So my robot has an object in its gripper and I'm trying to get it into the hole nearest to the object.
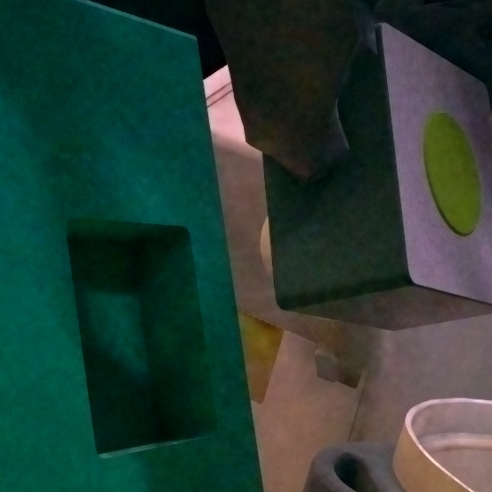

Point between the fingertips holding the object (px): [365, 181]
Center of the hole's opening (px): [146, 333]
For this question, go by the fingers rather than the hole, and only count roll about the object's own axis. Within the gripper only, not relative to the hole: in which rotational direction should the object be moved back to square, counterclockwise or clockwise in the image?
Counterclockwise
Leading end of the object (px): [326, 205]
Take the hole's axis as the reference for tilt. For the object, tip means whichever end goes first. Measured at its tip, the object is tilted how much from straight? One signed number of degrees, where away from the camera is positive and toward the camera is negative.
+4°
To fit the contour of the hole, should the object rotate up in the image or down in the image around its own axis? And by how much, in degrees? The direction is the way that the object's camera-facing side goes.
8° down
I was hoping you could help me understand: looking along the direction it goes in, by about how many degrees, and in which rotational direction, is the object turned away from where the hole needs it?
8° clockwise
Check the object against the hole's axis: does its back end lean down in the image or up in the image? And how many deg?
1° up
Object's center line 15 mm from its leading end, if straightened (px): [417, 184]
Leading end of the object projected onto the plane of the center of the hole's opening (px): [139, 246]
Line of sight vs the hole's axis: 57°
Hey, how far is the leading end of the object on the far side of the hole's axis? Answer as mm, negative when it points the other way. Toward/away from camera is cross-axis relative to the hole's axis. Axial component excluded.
+3.2
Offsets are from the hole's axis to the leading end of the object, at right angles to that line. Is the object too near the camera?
No
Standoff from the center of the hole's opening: 35.0 mm
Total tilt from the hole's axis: 4°
